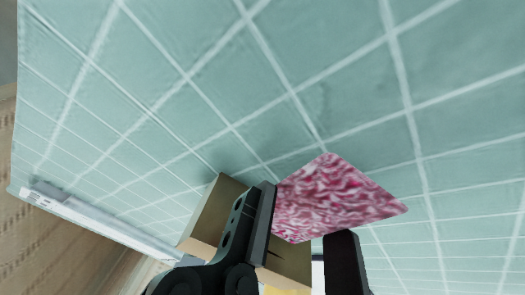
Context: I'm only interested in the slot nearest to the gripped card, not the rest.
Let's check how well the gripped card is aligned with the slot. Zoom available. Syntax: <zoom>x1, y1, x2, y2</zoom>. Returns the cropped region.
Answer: <zoom>200, 75, 420, 295</zoom>
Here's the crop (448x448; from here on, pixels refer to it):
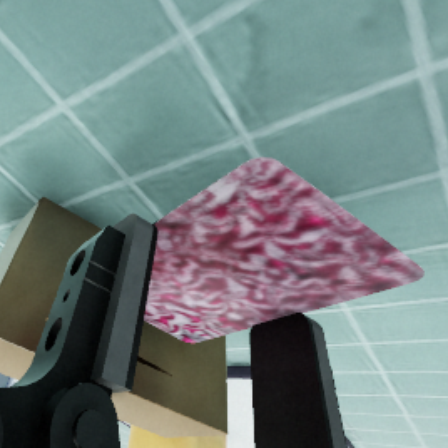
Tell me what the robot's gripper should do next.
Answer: Shift the gripped card 8.1 mm toward the bottom of the picture and 2.1 mm toward the viewer. Then slide it straight in.
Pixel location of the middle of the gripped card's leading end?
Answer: (130, 314)
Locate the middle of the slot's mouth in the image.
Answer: (113, 347)
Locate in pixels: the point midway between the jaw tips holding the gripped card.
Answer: (210, 289)
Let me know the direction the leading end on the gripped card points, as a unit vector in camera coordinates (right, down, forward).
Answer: [-0.56, 0.54, 0.63]
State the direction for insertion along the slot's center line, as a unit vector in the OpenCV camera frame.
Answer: [-0.55, 0.55, 0.63]
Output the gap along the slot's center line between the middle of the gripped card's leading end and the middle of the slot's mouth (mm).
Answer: 14.2 mm
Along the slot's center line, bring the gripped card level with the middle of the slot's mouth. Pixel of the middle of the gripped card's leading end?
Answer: (110, 323)
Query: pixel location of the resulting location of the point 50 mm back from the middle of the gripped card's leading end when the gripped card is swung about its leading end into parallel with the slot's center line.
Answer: (229, 270)
